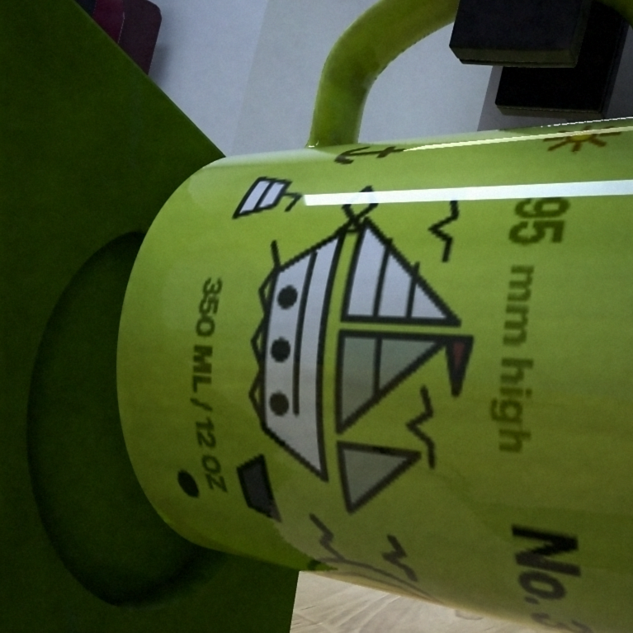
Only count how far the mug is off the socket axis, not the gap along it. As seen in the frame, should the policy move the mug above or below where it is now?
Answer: Below

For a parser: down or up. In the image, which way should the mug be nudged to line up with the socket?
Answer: down

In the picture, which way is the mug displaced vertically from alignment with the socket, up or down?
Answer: Up

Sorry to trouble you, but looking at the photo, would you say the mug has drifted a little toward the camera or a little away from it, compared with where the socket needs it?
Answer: toward

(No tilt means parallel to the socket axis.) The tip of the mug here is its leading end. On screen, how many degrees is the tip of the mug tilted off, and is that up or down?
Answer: 5°, up
